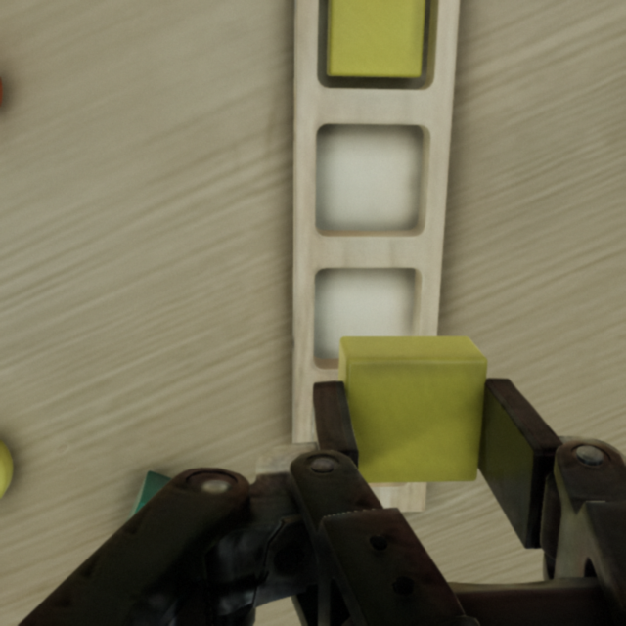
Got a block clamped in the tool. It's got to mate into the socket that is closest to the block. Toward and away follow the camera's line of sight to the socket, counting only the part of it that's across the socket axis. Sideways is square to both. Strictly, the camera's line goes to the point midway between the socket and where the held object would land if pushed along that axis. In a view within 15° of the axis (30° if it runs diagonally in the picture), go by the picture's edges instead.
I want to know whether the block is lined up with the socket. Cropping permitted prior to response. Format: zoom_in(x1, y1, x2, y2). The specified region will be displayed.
zoom_in(220, 130, 590, 500)
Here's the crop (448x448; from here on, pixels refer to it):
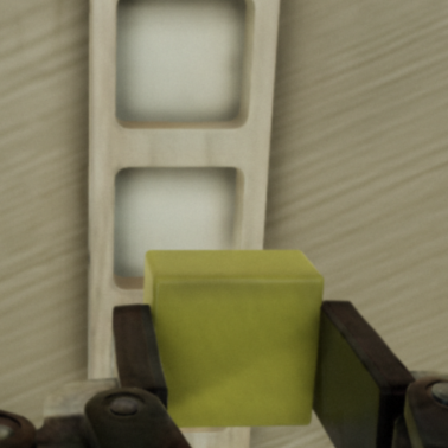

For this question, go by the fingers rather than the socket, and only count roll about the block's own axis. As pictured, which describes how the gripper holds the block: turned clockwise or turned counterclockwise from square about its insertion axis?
It's held turned clockwise from square.

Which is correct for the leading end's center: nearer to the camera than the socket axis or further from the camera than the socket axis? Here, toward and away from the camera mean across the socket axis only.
nearer

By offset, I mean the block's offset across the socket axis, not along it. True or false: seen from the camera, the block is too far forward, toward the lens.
True

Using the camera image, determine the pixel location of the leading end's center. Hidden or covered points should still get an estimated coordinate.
(219, 320)

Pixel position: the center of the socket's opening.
(178, 229)

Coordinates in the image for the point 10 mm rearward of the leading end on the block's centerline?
(228, 340)

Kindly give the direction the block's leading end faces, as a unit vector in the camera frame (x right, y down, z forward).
[-0.07, -0.28, 0.96]

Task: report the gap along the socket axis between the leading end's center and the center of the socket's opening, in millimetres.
91.6

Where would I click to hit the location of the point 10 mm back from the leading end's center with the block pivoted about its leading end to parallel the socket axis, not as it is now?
(229, 340)

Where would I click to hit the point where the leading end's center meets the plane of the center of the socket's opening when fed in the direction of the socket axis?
(161, 199)
